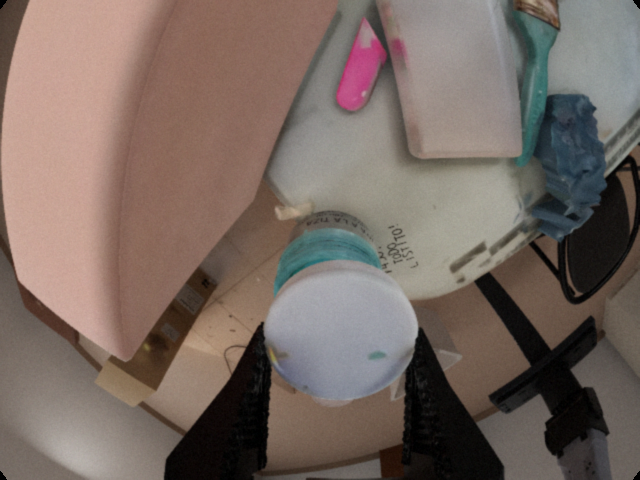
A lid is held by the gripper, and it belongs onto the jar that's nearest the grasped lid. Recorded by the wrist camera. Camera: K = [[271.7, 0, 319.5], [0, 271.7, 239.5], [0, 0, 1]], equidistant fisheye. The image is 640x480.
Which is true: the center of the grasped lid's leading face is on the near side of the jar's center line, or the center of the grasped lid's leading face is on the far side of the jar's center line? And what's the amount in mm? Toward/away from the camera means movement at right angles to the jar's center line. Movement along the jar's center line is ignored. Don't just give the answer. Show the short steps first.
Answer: Leading end at (340, 327), jar at (329, 303)
Gap along the axis ≈ 30.1 mm
Pushed straight on, it lands at (339, 292)
Its miss has a component of 11.2 px to the near side
Scale that way ≈ 1.38 px/mm
Offset = 11.2 / 1.38 = 8.1 mm
Answer: Near side, 8.1 mm

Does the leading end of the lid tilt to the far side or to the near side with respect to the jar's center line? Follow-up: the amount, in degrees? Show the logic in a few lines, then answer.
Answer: If it were straight, the lid would be seen about 43° from end-on
It's seen about 30° from end-on
Its rear end leans 43 - 30 = 13° to the near side, so its leading end points to the far side
Answer: Far side, 13°

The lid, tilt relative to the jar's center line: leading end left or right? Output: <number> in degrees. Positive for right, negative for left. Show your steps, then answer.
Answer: Leading end at (340, 327)
10 mm back along its center line: (340, 338)
If it were straight, that would be at (340, 342)
The difference has a component of 0.1 px left
At about 2.23 px/mm, that's 0.1 / 2.23 = 0.0 mm
Its rear end leans asin(0.0 / 10) = 0° that way
Answer: 0
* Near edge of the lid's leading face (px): (341, 259)
